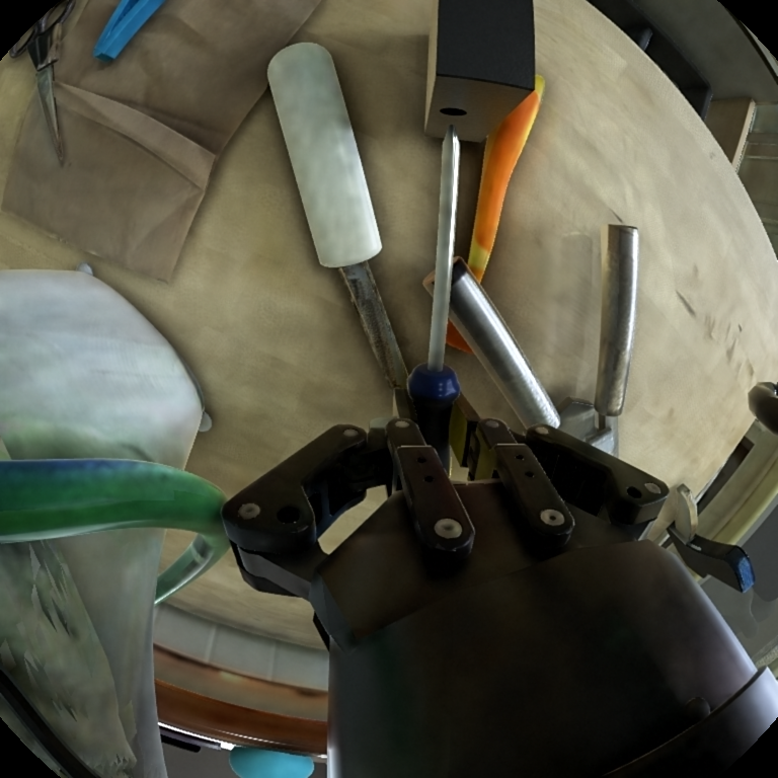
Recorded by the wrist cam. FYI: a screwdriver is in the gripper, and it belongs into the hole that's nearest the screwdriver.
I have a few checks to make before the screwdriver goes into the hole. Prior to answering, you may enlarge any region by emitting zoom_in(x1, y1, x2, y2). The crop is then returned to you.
zoom_in(390, 80, 510, 200)
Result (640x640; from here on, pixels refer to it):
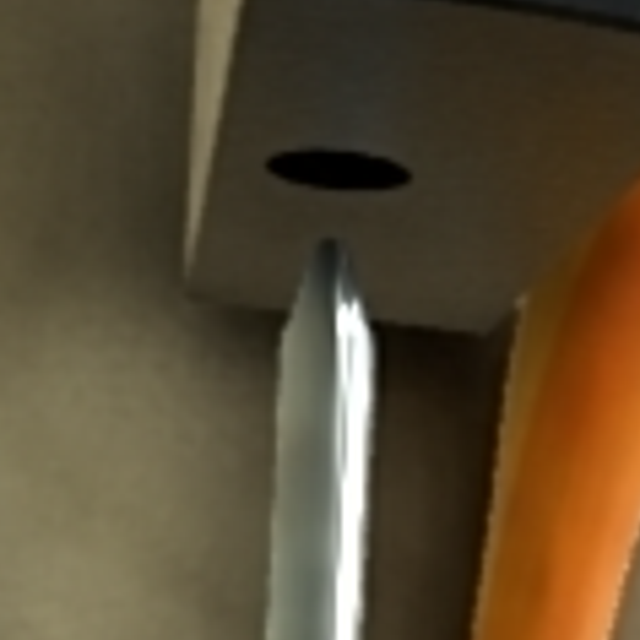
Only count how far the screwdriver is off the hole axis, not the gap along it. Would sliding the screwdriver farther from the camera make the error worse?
Yes
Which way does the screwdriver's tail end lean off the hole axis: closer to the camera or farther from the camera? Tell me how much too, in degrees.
Farther, 1 degree
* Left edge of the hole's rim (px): x=264, y=165
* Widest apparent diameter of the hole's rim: 148 px
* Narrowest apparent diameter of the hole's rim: 41 px
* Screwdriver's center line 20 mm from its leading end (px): x=321, y=504
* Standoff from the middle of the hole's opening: 2.5 mm
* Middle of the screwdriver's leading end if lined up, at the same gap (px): x=336, y=204
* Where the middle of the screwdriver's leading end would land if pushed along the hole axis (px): x=333, y=209
